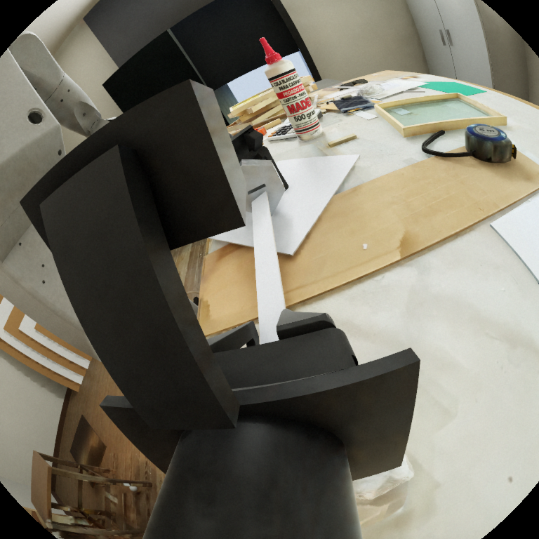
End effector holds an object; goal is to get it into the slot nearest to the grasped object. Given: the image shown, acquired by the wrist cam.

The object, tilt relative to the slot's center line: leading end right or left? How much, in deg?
1.0° right

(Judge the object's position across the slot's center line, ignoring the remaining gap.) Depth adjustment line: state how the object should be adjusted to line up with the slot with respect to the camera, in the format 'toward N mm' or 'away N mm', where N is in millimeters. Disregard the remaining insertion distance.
toward 10.3 mm

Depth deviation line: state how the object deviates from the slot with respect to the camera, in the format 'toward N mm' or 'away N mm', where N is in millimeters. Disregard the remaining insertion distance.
away 10.3 mm

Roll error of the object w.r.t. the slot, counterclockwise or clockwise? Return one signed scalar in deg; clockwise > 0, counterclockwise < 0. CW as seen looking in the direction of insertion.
-14.6

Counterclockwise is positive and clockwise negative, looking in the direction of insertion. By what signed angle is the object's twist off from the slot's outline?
+14.6°

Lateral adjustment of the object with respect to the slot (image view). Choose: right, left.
Left

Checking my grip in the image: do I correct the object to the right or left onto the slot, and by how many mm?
Left, 2.4 mm

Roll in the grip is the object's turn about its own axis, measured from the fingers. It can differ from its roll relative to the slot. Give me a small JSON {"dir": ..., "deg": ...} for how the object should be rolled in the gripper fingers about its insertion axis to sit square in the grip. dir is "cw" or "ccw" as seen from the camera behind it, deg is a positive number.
{"dir": "cw", "deg": 24.9}

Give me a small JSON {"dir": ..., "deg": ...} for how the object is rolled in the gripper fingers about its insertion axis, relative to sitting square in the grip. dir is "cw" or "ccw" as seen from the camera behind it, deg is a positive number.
{"dir": "ccw", "deg": 24.9}
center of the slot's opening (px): (256, 189)
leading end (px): (259, 197)
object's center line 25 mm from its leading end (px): (260, 207)
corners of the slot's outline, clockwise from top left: (246, 192), (264, 183), (266, 186), (247, 195)
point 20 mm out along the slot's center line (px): (257, 196)
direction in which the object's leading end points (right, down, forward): [-0.09, -0.72, 0.69]

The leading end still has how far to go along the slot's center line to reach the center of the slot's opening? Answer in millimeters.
Hard to tell from this far: probably 0 to 28 mm. A closer look would help.
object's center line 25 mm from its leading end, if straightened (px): (260, 207)
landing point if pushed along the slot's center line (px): (259, 196)
